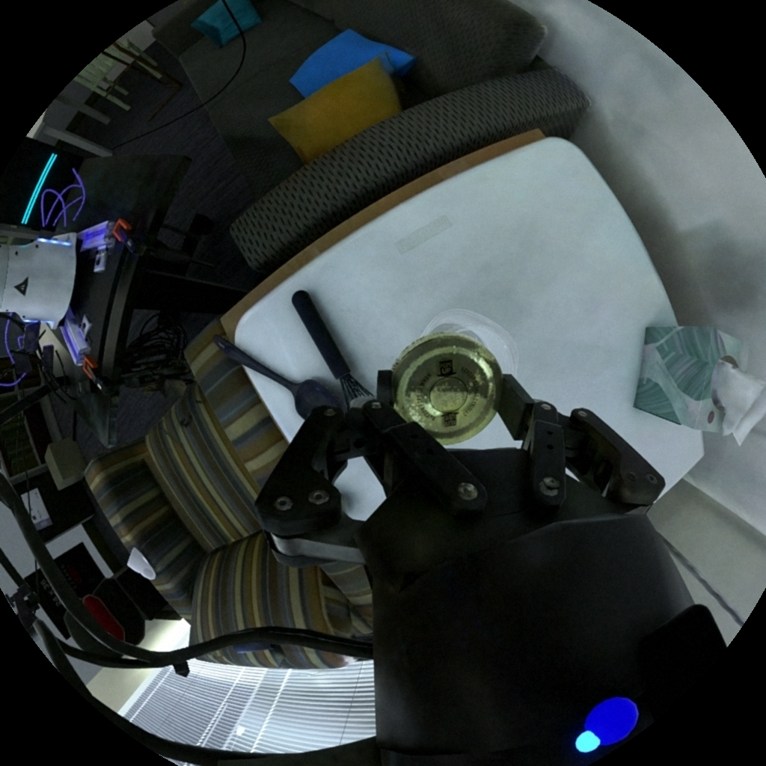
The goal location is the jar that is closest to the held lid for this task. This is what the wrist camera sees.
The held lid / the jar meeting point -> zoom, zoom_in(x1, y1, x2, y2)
zoom_in(320, 240, 610, 530)
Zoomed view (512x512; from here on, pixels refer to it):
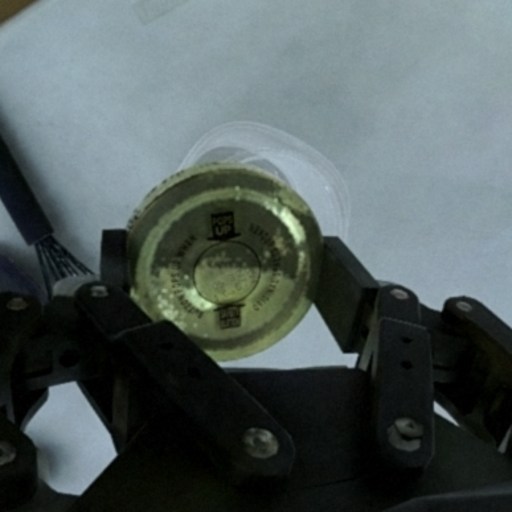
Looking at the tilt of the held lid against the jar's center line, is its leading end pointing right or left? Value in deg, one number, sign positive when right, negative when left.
-8
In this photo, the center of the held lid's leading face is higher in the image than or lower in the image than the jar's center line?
Lower
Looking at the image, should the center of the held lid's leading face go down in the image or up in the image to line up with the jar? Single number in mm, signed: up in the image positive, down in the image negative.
7
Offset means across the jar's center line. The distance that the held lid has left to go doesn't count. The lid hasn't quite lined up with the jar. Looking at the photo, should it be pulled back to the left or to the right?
It should be pulled back to the right.
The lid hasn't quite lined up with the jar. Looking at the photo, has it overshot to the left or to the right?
It has overshot to the left.
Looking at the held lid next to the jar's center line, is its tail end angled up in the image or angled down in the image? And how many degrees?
Down, 13°
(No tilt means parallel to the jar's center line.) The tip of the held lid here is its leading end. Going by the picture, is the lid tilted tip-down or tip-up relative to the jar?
tip-up
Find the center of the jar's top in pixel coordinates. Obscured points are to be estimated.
(271, 232)
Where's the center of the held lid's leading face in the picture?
(219, 260)
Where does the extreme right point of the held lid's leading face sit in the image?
(313, 257)
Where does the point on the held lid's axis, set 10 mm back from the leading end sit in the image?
(226, 273)
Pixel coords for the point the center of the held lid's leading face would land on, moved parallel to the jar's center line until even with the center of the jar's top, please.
(215, 252)
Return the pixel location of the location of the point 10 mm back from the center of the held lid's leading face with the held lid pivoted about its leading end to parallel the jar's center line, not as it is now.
(222, 265)
